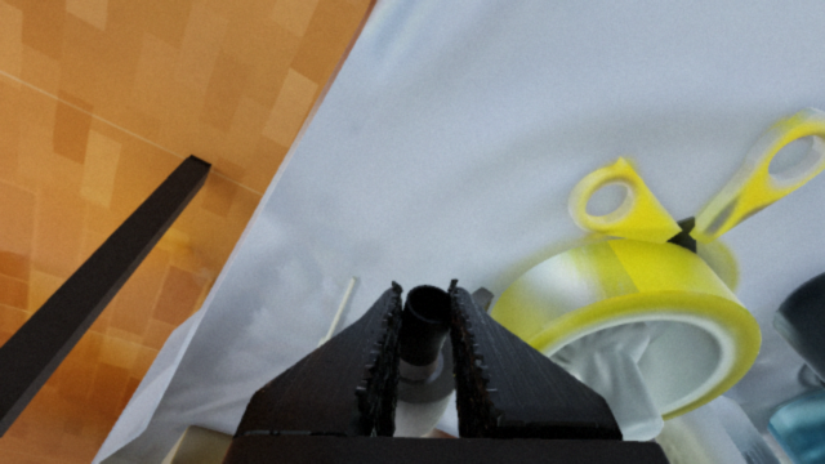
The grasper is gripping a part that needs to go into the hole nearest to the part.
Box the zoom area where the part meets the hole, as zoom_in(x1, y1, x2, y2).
zoom_in(360, 260, 500, 400)
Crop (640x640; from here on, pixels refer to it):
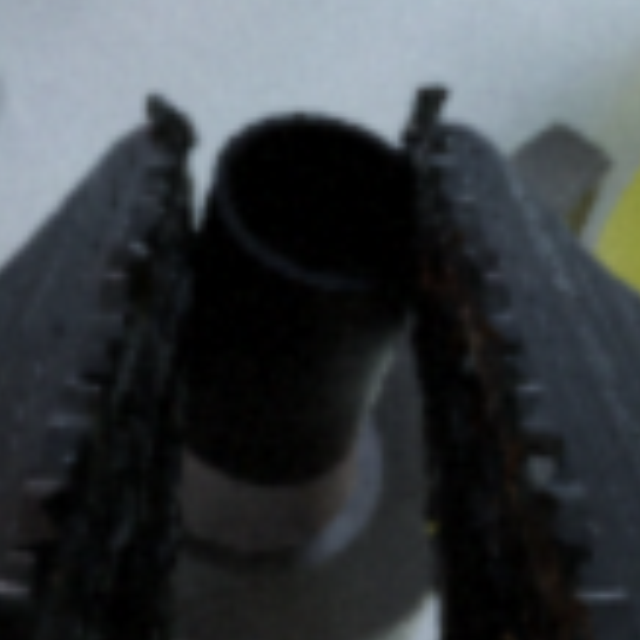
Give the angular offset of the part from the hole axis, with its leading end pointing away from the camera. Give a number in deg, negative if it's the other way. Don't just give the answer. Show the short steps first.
Leading end at [257, 401]
20 mm back along its center line: [311, 241]
If it were straight, that would be at [306, 245]
The difference has a component of 5.5 px away from the camera
At about 9.6 px/mm, that's 5.5 / 9.6 = 0.6 mm
Its tail end leans asin(0.6 / 20) = 2° that way, so its leading end points toward the camera
So: -2
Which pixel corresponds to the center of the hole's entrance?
[245, 442]
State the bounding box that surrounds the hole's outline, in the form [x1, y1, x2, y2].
[130, 345, 359, 550]
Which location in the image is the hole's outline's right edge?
[356, 482]
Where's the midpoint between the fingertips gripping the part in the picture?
[303, 173]
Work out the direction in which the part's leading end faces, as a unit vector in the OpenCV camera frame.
[-0.21, 0.79, 0.57]
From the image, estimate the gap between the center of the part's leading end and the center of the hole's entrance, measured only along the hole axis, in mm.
3.4 mm
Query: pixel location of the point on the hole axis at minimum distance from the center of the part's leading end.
[252, 418]
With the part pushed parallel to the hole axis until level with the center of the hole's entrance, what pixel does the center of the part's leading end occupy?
[249, 426]
